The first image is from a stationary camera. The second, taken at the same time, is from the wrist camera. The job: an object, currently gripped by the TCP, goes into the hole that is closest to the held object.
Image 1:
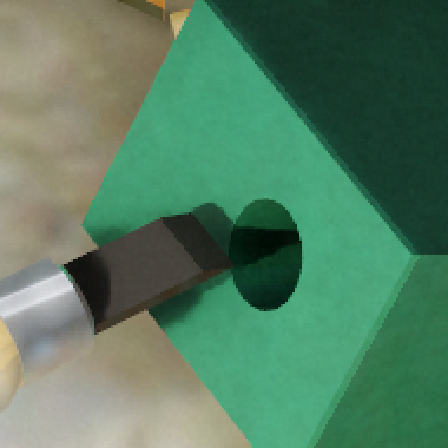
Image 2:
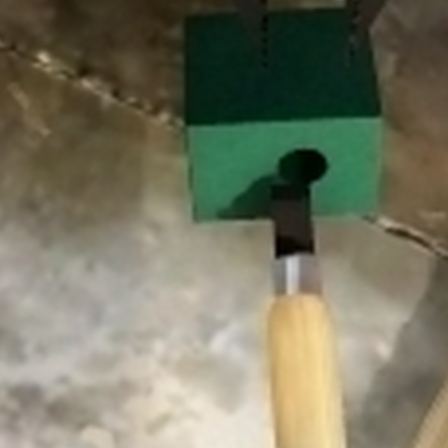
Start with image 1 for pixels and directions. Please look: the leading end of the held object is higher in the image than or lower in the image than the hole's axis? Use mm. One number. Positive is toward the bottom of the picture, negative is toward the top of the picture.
-1.6
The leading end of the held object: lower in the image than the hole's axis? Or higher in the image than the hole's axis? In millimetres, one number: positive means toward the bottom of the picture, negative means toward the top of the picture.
-1.6
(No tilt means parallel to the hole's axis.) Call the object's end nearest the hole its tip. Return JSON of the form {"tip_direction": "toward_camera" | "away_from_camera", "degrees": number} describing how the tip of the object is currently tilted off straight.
{"tip_direction": "toward_camera", "degrees": 21}
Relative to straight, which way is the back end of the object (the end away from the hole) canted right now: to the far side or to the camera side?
Far side
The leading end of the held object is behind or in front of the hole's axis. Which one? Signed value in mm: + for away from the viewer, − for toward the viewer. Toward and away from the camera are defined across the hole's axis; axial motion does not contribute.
2.0
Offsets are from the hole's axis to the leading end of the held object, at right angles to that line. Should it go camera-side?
Yes.
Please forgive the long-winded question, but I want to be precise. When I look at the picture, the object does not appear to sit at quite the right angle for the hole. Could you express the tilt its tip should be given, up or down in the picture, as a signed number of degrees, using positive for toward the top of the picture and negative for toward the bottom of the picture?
-24°
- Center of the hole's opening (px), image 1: (265, 254)
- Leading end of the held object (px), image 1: (213, 236)
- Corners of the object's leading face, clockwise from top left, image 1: (191, 207), (235, 260), (235, 265), (191, 212)
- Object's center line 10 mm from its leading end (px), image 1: (109, 287)
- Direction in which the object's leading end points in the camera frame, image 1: [0.83, -0.45, 0.34]
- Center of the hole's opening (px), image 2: (302, 166)
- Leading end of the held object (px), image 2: (289, 183)
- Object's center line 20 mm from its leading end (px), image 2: (298, 294)
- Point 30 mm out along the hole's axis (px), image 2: (314, 296)
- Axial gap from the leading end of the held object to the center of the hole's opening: 3.9 mm
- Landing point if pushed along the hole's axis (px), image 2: (288, 168)
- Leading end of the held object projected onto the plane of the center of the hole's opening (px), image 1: (249, 235)
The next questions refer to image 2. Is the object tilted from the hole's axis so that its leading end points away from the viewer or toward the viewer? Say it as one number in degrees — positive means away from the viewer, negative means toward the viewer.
-31
